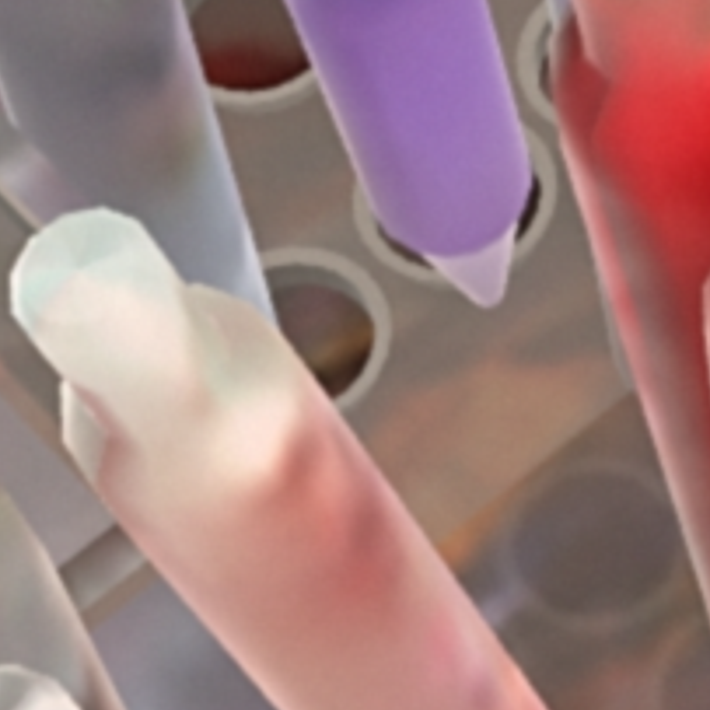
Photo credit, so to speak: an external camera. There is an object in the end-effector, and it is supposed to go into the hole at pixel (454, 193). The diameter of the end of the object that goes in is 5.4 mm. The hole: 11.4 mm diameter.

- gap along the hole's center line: 1.4 mm
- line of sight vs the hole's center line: 32°
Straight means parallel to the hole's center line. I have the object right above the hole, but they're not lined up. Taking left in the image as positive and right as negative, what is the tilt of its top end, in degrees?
2°
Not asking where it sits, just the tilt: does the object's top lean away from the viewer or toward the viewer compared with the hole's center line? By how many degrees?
toward, 2°
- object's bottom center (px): [490, 300]
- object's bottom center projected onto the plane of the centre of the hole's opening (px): [493, 311]
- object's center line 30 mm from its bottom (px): [411, 70]
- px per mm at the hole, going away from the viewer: 12.6
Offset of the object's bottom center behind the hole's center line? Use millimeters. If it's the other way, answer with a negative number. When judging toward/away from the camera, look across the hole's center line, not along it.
-9.7
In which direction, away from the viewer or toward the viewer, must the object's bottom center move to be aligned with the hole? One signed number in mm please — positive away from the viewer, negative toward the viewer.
9.7
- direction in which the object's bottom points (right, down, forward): [0.11, 0.49, 0.86]
